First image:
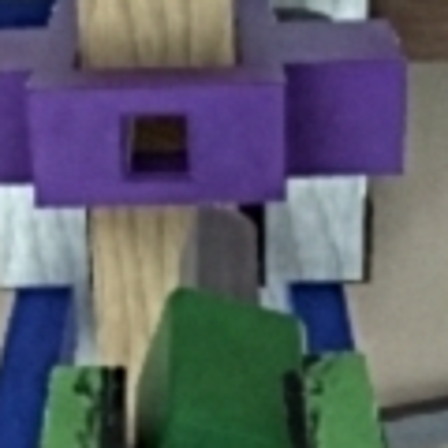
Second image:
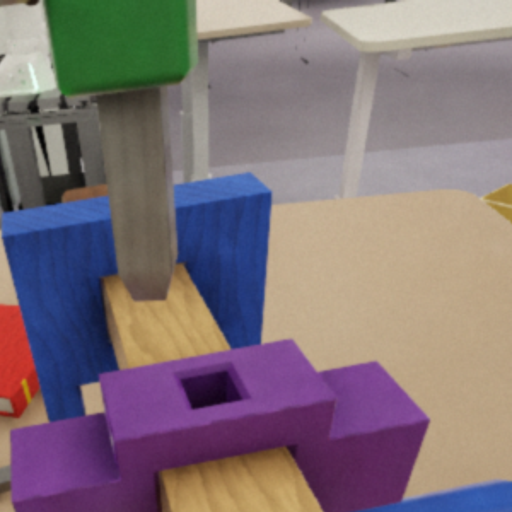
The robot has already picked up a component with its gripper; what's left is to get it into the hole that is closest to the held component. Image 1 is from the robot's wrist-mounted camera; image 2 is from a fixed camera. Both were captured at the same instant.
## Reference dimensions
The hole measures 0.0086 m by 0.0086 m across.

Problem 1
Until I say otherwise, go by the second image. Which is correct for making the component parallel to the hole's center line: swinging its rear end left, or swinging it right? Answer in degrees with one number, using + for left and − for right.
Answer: -1
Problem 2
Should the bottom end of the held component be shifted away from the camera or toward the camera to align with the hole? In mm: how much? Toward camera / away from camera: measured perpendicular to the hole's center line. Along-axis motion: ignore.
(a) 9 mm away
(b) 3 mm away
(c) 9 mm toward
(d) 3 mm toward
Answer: d
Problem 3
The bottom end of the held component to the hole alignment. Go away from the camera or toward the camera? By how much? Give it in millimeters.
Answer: 3 mm toward
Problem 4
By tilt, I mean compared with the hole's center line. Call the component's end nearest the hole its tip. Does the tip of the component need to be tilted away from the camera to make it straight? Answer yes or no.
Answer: yes
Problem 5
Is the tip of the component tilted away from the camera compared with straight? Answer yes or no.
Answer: no
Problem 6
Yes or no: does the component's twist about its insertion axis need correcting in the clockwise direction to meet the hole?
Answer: No
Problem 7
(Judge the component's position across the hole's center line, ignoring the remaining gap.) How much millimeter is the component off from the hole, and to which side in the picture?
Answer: 9 mm to the left
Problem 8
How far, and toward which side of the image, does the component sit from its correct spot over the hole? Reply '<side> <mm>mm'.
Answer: left 9mm
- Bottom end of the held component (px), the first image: [216, 222]
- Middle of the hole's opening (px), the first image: [157, 147]
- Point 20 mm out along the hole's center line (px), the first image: [153, 203]
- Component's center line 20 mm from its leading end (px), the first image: [218, 309]
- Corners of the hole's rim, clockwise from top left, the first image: [122, 116], [189, 114], [191, 177], [125, 178]
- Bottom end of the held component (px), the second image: [151, 295]
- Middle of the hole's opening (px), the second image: [210, 385]
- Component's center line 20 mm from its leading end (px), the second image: [138, 155]
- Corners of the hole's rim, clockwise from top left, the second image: [176, 374], [228, 364], [246, 397], [190, 407]
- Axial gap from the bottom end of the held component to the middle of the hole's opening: 16 mm
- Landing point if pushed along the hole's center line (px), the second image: [158, 377]
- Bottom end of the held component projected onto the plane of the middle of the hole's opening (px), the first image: [215, 175]
